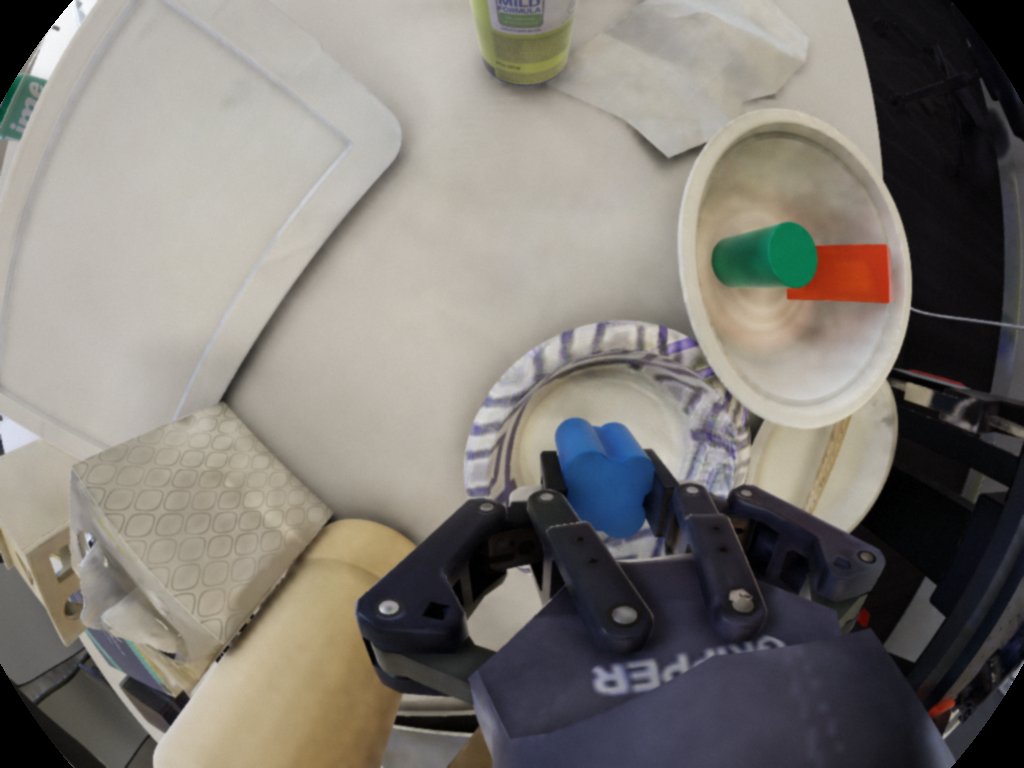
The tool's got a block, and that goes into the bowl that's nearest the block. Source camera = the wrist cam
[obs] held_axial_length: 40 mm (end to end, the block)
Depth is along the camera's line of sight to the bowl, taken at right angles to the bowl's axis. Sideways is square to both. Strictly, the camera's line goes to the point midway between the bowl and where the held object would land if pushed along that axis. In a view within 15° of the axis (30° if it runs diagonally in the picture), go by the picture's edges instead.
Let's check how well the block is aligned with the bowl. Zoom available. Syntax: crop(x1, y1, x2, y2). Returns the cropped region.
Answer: crop(350, 60, 960, 670)
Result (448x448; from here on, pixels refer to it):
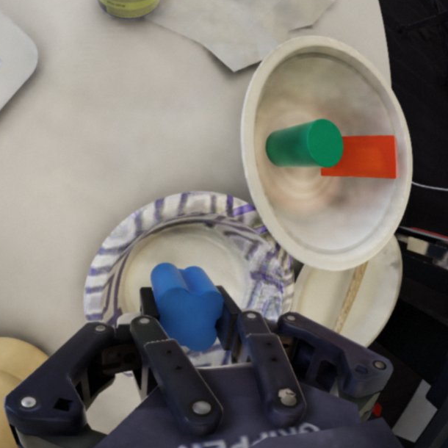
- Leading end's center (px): (176, 291)
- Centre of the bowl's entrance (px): (198, 309)
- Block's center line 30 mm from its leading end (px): (185, 312)
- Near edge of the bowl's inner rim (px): (160, 222)
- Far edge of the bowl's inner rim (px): (224, 374)
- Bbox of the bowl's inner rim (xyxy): [102, 213, 282, 383]
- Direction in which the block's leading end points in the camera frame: [0.02, -0.22, 0.98]
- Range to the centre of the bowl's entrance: 19.9 cm
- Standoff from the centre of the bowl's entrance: 1.9 mm
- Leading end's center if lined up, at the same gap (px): (198, 310)
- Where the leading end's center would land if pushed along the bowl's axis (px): (176, 290)
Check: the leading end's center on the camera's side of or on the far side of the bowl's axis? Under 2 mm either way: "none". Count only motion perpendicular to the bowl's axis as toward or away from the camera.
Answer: Camera's side
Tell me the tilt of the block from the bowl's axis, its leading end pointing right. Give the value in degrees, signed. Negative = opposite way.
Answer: -1
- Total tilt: 1°
